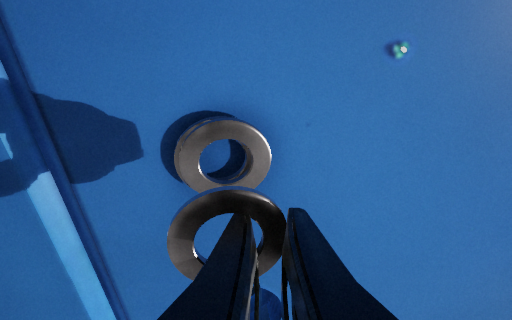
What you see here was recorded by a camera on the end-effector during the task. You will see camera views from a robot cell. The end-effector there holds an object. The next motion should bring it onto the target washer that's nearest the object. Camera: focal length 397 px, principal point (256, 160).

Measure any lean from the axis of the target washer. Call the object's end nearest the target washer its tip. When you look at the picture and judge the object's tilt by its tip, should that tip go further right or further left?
The tip should go further right.
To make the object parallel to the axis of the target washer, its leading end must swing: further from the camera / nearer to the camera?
Nearer
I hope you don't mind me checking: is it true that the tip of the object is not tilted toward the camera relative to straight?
Yes
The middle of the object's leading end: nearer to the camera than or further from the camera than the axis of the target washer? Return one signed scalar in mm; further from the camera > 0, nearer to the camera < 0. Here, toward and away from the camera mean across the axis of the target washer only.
0.2
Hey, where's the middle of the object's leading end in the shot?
(228, 236)
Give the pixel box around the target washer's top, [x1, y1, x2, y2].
[179, 121, 271, 199]
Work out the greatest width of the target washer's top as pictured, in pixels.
93
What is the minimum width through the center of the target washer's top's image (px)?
78
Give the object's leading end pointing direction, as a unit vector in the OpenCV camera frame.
[-0.16, -0.46, 0.87]
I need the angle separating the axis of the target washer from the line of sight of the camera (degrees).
32.5
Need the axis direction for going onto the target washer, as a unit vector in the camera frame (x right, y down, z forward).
[-0.14, -0.53, 0.84]
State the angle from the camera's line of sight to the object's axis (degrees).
38.7
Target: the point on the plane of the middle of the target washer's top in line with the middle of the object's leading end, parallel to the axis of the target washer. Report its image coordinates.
(219, 164)
